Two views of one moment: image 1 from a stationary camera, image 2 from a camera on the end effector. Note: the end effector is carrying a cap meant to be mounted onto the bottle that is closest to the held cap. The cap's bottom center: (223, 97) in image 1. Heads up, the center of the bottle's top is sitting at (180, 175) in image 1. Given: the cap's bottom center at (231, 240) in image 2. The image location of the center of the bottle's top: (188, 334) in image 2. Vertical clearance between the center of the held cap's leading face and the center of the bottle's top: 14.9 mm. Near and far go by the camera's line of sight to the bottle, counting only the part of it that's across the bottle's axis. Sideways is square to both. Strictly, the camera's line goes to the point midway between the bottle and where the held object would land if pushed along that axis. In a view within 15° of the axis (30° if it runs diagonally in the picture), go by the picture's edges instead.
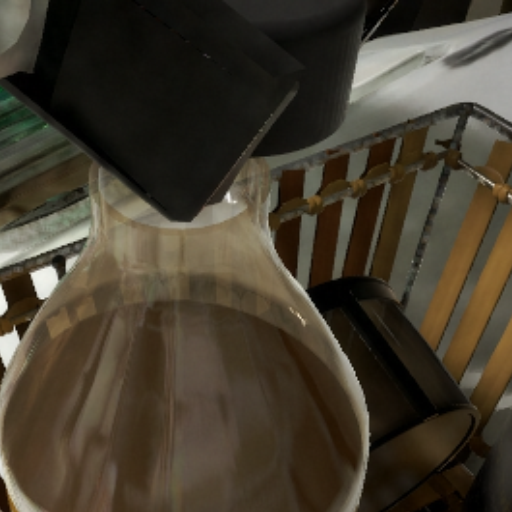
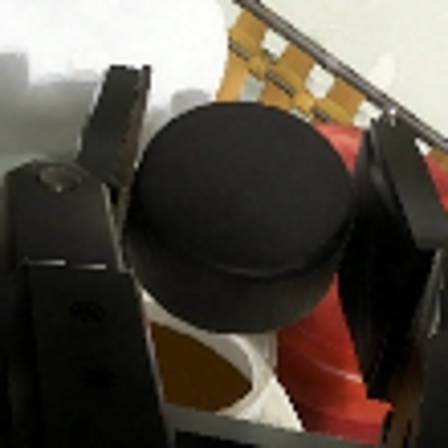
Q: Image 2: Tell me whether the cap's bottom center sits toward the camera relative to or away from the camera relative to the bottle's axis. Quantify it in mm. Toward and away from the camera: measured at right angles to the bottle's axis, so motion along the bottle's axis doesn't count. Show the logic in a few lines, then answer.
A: Image 2: bottom at (231, 240), bottle at (188, 334)
Image 1: bottom at (223, 97), bottle at (180, 175)
Let g be the gap along the axis, d the offset away from image 2's camera, and s the offset to the right in image 2
s ≈ -0.4 mm
In image 2 it looks 13.8 mm out along the axis: 0.54 g + 0.84 d = 13.8
In image 1 it looks 9.4 mm out along the axis: 0.81 g - 0.42 d - 0.41 s = 9.4
Solving: g = 14.9 mm, d = 6.8 mm
Answer: Away, 6.8 mm
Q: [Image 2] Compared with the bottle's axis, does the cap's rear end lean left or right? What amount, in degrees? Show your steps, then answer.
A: Bottom at (231, 240)
10 mm back along its center line: (244, 197)
If it were straight, that would be at (252, 199)
The difference has a component of 7.7 px left
At about 7.64 px/mm, that's 7.7 / 7.64 = 1.0 mm
Its rear end leans asin(1.0 / 10) = 6° that way, so its bottom points right
Answer: Left, 6°
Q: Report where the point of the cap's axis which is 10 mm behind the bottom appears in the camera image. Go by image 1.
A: (233, 14)
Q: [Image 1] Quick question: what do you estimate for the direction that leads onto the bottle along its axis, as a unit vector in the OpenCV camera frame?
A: [0.06, 0.67, 0.74]
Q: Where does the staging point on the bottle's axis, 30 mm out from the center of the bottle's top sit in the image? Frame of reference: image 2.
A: (247, 216)
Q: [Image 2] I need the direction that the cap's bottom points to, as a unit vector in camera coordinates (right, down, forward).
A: [-0.15, 0.71, 0.69]
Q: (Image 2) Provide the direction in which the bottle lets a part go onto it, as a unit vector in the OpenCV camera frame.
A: [-0.25, 0.68, 0.69]
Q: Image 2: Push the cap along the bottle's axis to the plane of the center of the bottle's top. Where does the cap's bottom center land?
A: (204, 296)
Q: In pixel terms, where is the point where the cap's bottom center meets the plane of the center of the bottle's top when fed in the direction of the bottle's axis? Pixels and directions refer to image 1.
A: (217, 195)
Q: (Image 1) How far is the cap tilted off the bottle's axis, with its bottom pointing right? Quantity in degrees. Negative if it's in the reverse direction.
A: -3
